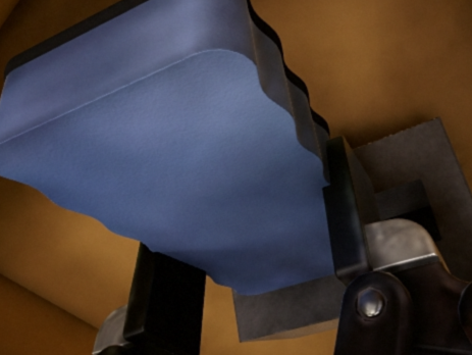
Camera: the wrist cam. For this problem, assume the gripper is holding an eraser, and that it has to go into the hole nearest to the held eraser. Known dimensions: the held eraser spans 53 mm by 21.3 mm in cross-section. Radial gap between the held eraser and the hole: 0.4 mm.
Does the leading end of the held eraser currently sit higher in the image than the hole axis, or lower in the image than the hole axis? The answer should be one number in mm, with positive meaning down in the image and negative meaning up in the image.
+13.8
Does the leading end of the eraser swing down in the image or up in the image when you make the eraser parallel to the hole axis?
up
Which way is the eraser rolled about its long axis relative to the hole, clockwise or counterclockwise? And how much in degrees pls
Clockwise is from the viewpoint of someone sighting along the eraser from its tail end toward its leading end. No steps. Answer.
counterclockwise, 0.7°
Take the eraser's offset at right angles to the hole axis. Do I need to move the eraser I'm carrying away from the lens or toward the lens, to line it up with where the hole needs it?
I need to move it toward the lens.
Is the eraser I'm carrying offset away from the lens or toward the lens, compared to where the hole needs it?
It's offset away from the lens.
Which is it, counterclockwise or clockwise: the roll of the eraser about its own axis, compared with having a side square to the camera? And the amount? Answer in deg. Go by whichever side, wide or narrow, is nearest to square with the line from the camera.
clockwise, 34.7°
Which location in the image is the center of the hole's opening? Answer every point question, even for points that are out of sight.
(356, 231)
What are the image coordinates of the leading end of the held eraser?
(307, 251)
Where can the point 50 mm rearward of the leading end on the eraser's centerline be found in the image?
(244, 194)
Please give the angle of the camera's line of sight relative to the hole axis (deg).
18.6°
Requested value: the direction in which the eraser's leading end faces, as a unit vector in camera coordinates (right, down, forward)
[0.40, 0.46, 0.79]
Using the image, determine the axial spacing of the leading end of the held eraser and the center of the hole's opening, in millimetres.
5.4 mm
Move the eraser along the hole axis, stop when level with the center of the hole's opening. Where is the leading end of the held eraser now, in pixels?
(313, 253)
